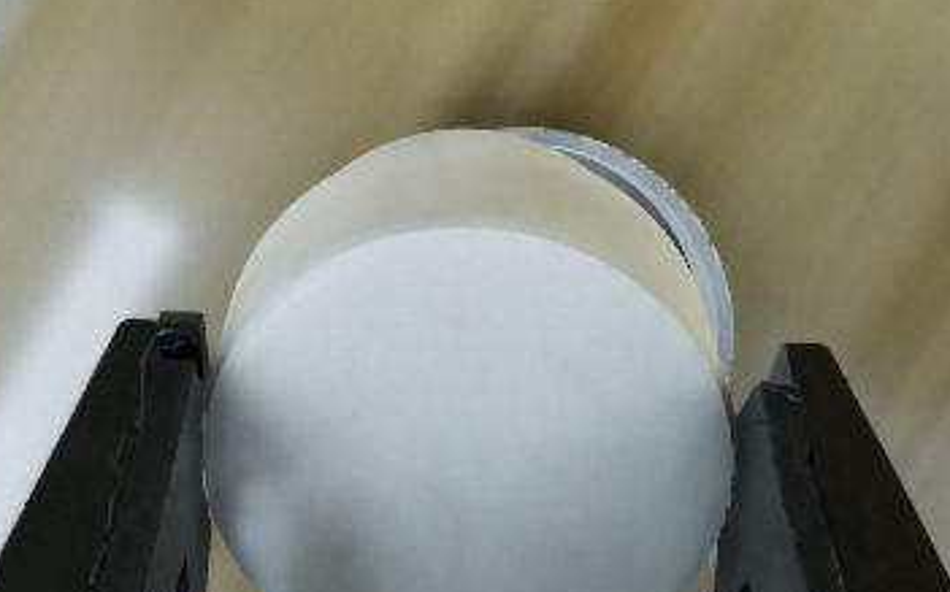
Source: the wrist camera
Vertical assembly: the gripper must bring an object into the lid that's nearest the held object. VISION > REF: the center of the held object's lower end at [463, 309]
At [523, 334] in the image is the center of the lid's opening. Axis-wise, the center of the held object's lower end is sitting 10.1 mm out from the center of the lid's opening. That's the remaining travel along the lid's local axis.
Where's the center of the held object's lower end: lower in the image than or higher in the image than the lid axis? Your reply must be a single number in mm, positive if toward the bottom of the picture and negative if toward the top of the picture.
-2.9

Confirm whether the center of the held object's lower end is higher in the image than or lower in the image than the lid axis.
higher

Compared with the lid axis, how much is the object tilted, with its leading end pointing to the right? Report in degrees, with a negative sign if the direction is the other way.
1

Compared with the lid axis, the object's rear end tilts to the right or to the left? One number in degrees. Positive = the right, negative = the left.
-1

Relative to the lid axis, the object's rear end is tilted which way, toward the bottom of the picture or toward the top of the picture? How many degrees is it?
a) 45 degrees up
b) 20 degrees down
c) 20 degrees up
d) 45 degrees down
b

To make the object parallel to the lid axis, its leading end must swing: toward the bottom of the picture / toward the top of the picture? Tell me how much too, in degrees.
down, 20 degrees
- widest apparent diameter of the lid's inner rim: 386 px
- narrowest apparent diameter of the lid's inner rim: 375 px
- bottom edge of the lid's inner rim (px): [522, 524]
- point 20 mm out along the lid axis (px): [540, 364]
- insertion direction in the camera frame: [0.09, -0.03, 1.00]
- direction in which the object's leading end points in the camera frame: [0.11, -0.37, 0.92]
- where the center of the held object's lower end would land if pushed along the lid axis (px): [460, 297]
